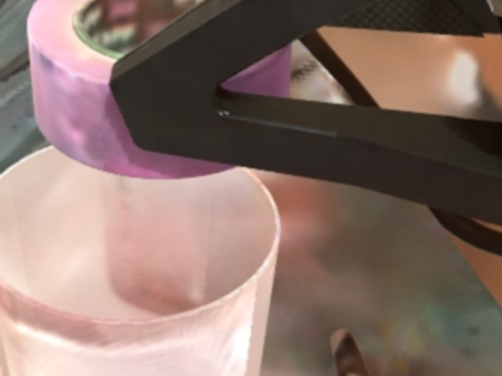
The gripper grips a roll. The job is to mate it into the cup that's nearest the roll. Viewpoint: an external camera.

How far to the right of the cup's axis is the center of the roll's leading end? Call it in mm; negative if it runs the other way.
6.2
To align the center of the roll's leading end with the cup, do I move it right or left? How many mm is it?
6.2 mm left
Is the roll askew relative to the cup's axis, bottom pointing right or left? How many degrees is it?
1° right
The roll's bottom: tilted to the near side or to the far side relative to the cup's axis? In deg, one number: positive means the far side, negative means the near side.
-3
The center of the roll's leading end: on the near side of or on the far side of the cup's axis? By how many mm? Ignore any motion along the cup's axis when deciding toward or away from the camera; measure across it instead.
2.3 mm to the near side
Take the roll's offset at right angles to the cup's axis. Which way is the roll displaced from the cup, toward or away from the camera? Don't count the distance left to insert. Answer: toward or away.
toward
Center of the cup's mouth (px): [130, 220]
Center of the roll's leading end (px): [164, 109]
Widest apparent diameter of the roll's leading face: 254 px
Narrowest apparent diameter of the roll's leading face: 133 px
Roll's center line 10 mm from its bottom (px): [162, 58]
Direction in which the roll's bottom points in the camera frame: [-0.11, 0.78, 0.62]
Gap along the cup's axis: 26.5 mm
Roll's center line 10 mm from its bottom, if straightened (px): [163, 60]
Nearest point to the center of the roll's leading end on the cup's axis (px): [126, 101]
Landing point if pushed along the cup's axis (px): [165, 228]
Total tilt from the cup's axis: 3°
